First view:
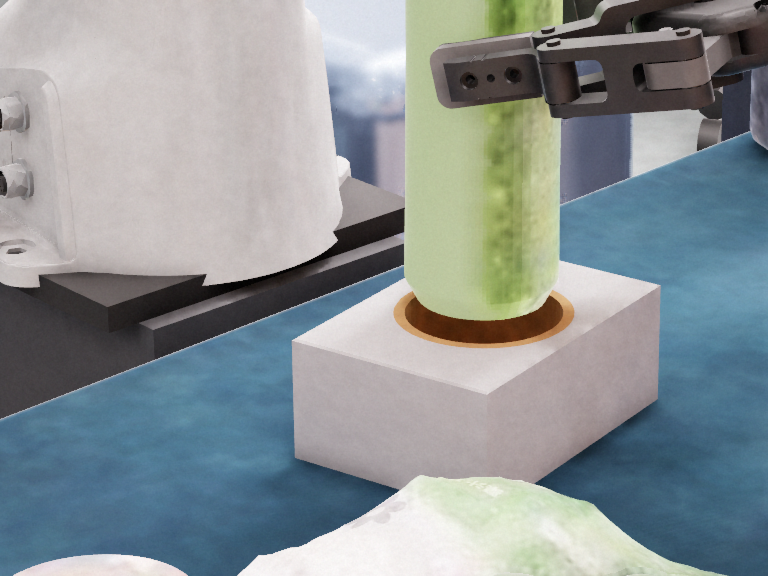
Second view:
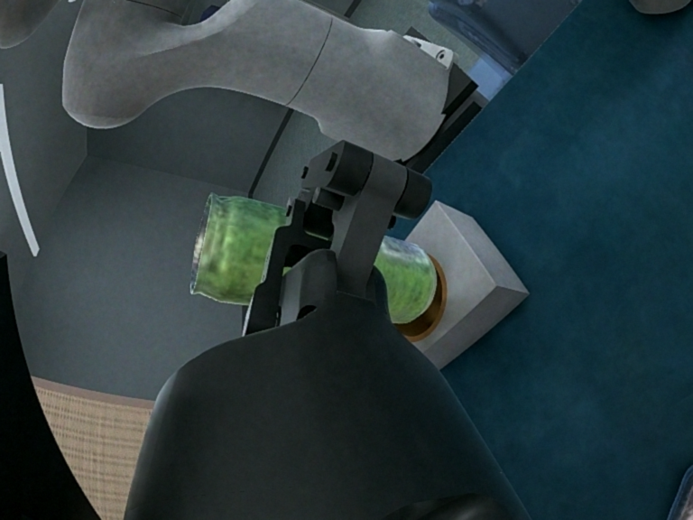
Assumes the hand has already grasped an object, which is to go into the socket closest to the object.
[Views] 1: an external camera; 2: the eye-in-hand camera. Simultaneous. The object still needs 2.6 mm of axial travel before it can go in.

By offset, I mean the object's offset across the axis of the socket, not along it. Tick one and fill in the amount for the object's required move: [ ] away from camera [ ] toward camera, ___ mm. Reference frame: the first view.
Toward camera, 9 mm

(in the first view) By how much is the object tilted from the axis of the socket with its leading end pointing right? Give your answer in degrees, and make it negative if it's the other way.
-0.7
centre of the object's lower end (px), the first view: (481, 296)
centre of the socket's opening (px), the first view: (484, 311)
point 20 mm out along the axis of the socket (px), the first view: (484, 261)
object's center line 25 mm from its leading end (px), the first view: (482, 233)
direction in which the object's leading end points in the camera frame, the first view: [0.00, 0.92, 0.38]
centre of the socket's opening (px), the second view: (412, 296)
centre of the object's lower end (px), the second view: (412, 284)
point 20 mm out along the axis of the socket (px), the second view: (391, 293)
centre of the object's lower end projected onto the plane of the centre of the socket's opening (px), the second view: (414, 285)
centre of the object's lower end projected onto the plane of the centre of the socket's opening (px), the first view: (481, 302)
